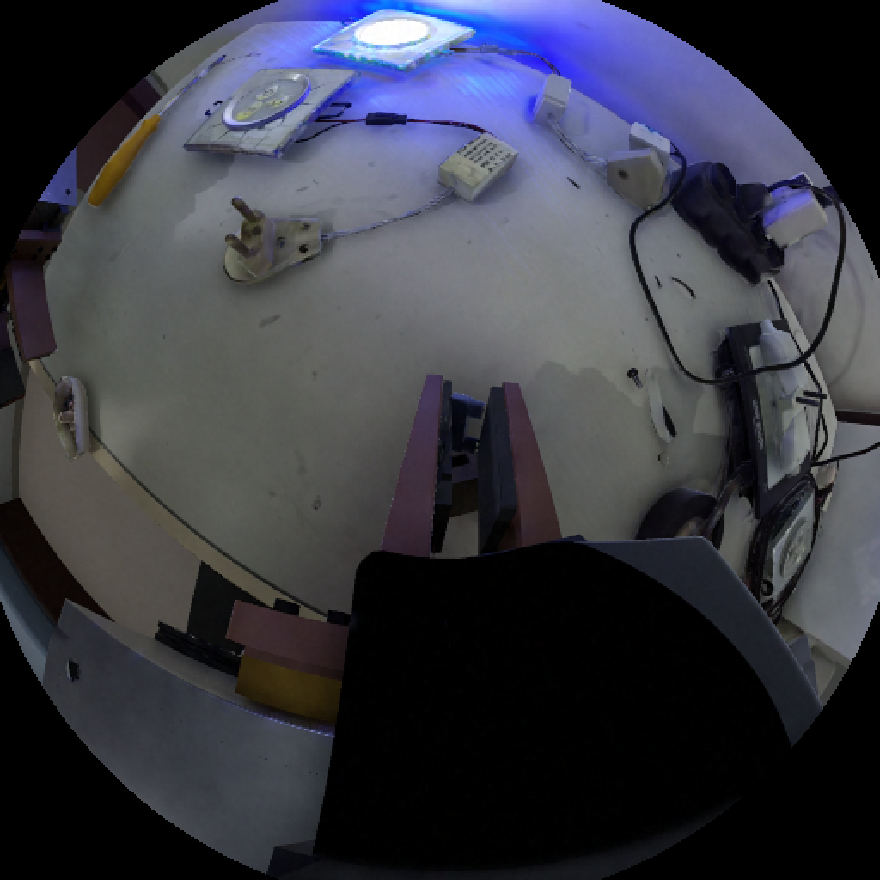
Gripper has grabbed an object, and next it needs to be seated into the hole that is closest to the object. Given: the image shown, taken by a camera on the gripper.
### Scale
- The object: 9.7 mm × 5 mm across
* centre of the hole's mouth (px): (453, 462)
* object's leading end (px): (460, 449)
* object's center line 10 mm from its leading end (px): (464, 423)
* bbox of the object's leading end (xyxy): [443, 441, 476, 457]
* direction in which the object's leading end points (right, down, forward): [-0.07, 0.78, 0.62]
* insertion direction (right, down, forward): [0.13, 0.82, 0.56]
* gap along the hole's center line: 9 mm
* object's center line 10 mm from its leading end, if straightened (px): (457, 422)
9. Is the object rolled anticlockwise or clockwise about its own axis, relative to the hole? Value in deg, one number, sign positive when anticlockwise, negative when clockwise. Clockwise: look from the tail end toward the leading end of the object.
-33.2
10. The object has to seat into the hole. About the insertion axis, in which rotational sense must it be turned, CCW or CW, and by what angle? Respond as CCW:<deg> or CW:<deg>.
CCW:33.2
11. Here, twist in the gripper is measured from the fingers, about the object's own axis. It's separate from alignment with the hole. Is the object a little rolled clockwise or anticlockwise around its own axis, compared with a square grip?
clockwise
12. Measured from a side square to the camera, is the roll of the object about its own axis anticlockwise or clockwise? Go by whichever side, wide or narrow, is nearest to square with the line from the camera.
clockwise
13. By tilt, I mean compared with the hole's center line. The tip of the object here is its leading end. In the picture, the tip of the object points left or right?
left
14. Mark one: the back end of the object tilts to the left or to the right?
right
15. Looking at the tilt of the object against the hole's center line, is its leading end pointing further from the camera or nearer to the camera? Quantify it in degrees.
further, 4.4°
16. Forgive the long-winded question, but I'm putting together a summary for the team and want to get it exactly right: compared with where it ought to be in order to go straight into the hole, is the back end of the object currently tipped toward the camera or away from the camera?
Toward
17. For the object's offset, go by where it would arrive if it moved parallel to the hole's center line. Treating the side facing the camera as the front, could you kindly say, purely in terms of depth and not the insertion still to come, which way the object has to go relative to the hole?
Toward the back
